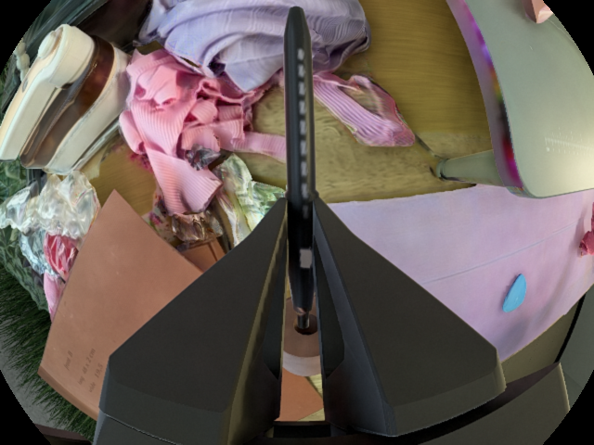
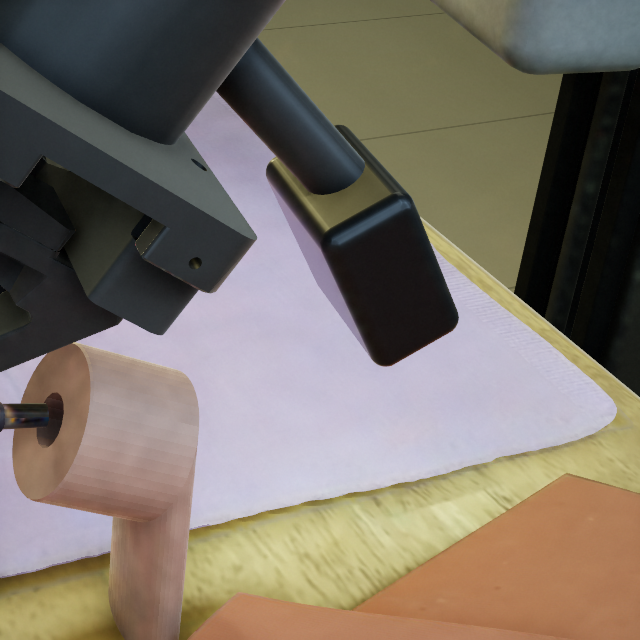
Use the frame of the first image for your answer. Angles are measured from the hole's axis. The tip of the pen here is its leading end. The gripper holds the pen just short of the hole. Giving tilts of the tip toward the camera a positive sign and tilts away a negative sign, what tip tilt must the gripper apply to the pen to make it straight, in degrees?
-16°

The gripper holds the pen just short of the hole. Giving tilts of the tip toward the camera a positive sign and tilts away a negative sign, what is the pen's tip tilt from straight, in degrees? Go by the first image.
+16°

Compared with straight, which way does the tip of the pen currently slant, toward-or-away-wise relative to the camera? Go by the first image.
Toward the camera

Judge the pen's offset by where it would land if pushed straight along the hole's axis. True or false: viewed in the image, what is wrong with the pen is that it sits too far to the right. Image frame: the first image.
False

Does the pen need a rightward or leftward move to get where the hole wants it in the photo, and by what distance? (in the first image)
Rightward, 1.8 mm

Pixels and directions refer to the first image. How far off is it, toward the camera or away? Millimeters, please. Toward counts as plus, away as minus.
+2.0 mm

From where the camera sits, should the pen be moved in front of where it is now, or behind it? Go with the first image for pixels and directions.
behind
